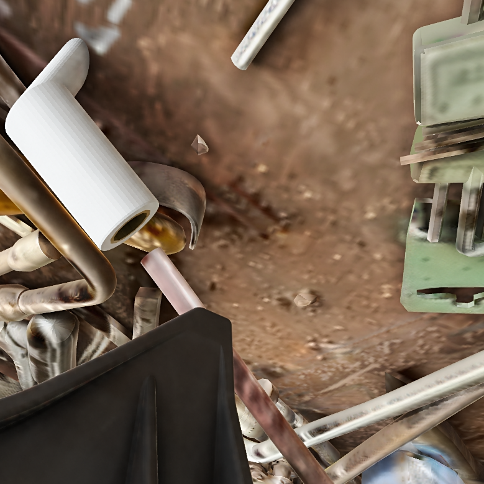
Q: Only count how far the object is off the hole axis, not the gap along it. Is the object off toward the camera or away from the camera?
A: away from the camera
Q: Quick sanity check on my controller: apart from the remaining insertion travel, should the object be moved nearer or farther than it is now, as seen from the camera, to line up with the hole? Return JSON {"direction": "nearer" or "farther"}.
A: {"direction": "nearer"}
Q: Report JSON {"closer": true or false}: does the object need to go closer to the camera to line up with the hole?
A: {"closer": true}
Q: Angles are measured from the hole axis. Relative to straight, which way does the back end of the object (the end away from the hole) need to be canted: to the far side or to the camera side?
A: Far side
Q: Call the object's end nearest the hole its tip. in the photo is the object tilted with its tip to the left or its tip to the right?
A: right
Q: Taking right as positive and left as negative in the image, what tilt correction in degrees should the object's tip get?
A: -2°
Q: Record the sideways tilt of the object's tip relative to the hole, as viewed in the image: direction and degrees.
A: Right, 2°
